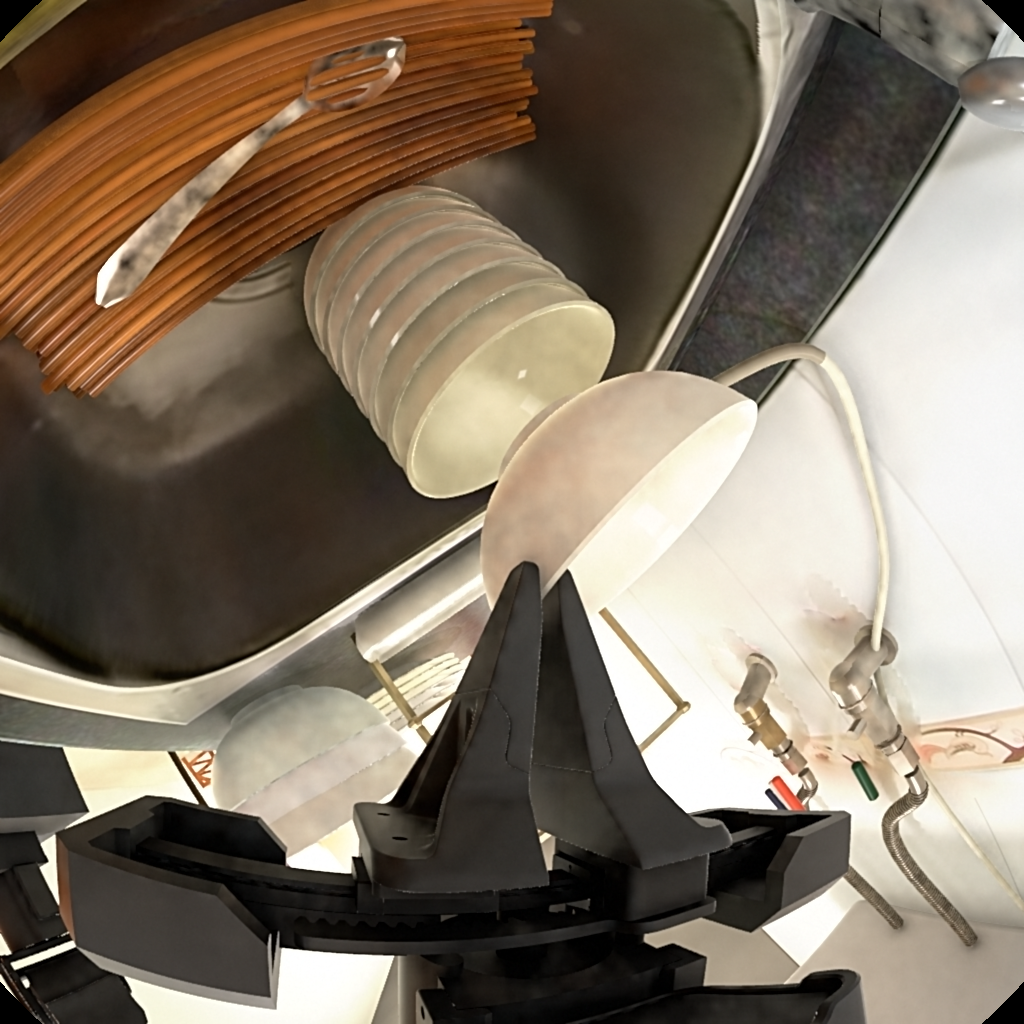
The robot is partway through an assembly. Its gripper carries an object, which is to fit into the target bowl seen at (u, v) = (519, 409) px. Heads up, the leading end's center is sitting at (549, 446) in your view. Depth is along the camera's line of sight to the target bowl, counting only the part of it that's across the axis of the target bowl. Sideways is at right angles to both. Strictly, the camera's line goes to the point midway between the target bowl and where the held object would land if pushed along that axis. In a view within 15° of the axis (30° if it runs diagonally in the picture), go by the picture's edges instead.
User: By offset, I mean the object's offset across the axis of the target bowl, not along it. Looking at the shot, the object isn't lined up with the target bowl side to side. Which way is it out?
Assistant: Left
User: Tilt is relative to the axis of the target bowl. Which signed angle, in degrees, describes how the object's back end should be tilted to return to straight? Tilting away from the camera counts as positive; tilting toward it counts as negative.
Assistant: +6°
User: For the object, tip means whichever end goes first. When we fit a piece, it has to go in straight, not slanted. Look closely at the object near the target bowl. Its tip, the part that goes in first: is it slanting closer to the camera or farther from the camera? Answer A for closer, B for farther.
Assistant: B
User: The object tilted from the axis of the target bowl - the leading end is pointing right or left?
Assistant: Left
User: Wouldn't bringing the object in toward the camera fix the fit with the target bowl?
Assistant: No
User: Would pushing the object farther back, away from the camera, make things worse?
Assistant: No
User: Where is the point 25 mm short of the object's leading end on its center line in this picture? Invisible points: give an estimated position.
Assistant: (596, 490)
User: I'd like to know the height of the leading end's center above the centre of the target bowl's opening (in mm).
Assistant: 31
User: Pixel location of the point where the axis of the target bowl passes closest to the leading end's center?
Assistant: (564, 458)
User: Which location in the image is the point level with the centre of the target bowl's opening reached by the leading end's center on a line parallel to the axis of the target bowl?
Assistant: (500, 393)
